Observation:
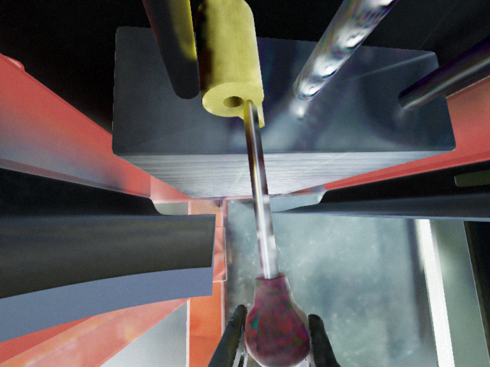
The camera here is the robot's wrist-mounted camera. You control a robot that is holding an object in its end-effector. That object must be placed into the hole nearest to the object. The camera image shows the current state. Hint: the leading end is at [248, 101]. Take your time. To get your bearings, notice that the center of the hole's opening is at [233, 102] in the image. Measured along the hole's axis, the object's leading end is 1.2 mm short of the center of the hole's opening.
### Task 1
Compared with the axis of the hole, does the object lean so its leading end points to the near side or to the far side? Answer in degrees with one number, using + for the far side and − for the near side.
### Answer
5
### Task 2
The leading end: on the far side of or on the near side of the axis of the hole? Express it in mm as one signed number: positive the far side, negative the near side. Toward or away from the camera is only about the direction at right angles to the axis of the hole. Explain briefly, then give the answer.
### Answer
Leading end at [248, 101], hole at [233, 102]
Gap along the axis ≈ 1.2 mm
Pushed straight in, it lands at [248, 99]
Its miss has a component of 0.3 px to the near side
Scale that way ≈ 1.01 px/mm
Offset = 0.3 / 1.01 = 0.3 mm
Answer: -0.3
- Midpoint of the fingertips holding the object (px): [276, 316]
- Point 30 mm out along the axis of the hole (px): [238, 154]
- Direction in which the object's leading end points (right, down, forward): [-0.10, -0.97, 0.21]
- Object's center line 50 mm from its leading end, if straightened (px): [259, 192]
